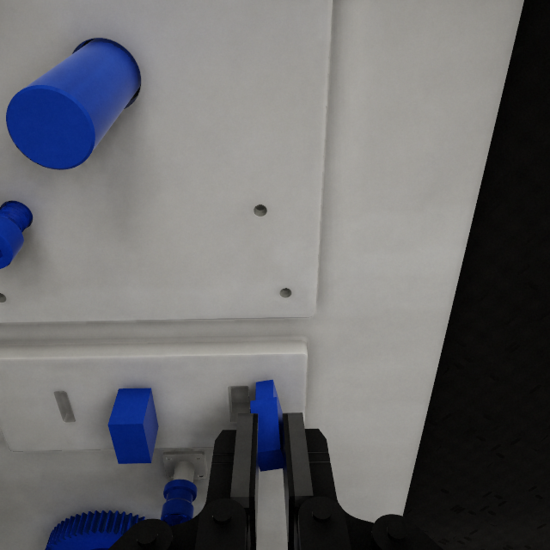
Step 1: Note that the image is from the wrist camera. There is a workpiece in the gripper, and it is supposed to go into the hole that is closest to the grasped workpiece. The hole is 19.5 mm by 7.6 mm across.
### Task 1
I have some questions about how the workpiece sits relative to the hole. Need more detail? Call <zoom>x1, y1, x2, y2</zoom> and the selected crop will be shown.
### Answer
<zoom>160, 310, 320, 470</zoom>
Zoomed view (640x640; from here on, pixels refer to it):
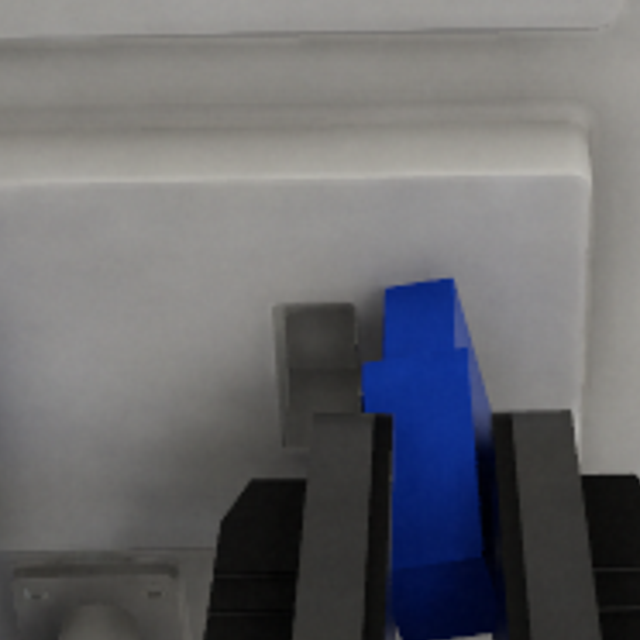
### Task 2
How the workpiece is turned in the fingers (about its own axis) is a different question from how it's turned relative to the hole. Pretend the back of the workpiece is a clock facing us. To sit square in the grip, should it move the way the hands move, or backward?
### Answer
It should move the way the hands move, 12°.
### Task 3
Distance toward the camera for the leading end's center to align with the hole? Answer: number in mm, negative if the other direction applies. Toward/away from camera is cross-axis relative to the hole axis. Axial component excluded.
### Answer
-5
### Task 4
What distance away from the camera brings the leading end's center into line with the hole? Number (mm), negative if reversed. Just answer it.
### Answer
5
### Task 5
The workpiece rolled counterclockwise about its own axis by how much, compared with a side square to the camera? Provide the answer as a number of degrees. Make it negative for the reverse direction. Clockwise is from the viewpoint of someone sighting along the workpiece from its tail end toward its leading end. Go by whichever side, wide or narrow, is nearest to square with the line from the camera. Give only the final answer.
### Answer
11
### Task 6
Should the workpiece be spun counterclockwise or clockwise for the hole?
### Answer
Clockwise
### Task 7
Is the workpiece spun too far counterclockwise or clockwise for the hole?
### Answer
Counterclockwise
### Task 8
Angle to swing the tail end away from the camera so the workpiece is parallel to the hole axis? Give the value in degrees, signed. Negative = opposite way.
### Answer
0
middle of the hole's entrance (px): [317, 379]
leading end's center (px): [439, 353]
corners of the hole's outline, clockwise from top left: [271, 306], [355, 304], [361, 448], [282, 450]
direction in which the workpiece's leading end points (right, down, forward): [-0.02, -0.55, 0.83]
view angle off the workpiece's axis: 47 degrees
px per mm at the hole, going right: 10.8
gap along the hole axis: 2 mm
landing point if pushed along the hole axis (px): [439, 338]
